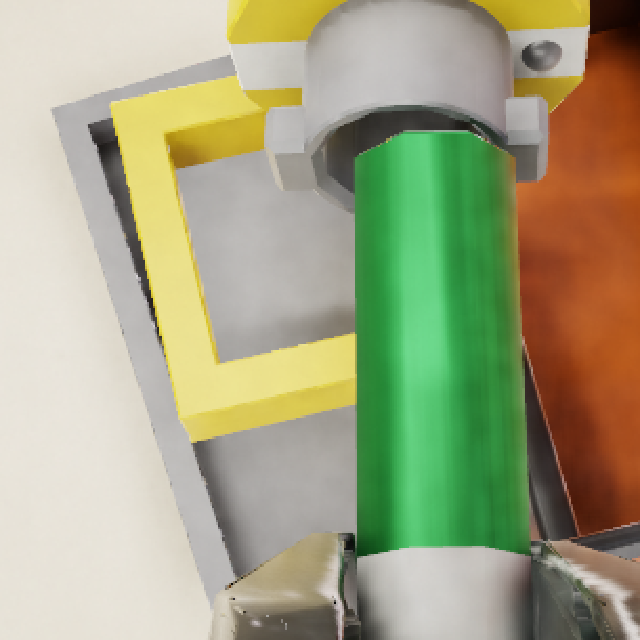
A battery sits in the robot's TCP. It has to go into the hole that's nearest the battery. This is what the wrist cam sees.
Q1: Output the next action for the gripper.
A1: Tilt the battery's back end 4.9° to the near side, pivoting on its leading end. Move the battery 2.4 mm left and 4.8 mm to the far side. Then slide it straight in.

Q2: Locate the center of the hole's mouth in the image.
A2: (406, 167)

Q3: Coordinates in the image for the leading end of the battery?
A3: (432, 166)

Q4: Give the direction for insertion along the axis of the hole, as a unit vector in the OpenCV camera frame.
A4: [0.02, -0.95, 0.31]

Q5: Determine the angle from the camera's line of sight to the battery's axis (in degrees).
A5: 61.8°

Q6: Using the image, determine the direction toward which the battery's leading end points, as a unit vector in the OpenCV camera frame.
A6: [-0.01, -0.97, 0.23]

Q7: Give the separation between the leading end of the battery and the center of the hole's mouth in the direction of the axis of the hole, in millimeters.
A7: 3.0 mm

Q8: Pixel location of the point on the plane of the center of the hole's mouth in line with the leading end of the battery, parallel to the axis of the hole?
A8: (432, 137)

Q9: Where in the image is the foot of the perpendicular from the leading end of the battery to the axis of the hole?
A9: (406, 195)
